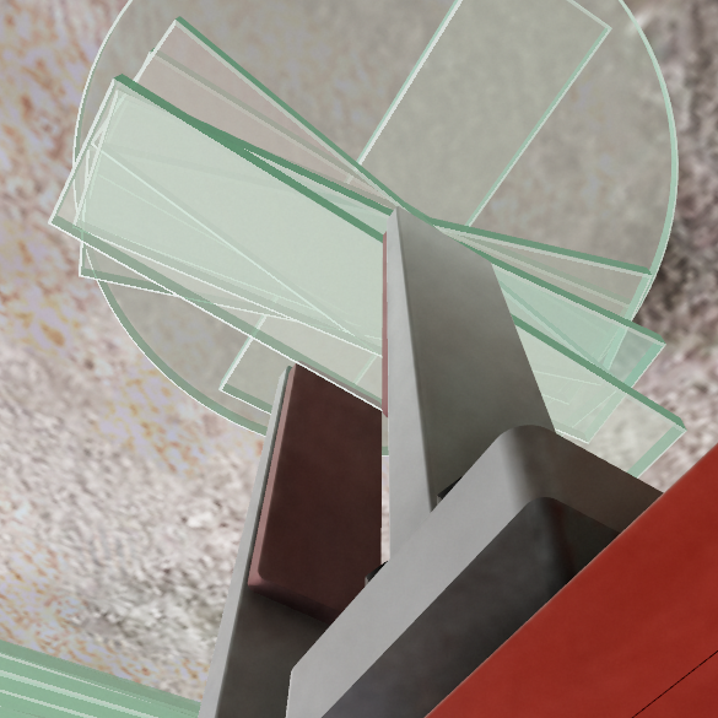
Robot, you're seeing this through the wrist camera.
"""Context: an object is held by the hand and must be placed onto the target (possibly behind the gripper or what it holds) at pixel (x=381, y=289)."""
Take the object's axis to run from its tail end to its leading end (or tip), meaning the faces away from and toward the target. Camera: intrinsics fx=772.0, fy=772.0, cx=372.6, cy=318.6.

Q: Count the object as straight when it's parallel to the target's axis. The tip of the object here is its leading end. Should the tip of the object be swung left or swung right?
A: It should be swung left.

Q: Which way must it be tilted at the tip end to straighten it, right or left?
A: left

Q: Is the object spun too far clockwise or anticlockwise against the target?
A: clockwise

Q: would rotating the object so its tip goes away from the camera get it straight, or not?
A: no

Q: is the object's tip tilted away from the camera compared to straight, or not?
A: yes

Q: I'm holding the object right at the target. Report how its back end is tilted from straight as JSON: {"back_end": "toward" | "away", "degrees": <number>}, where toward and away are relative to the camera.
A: {"back_end": "toward", "degrees": 2}
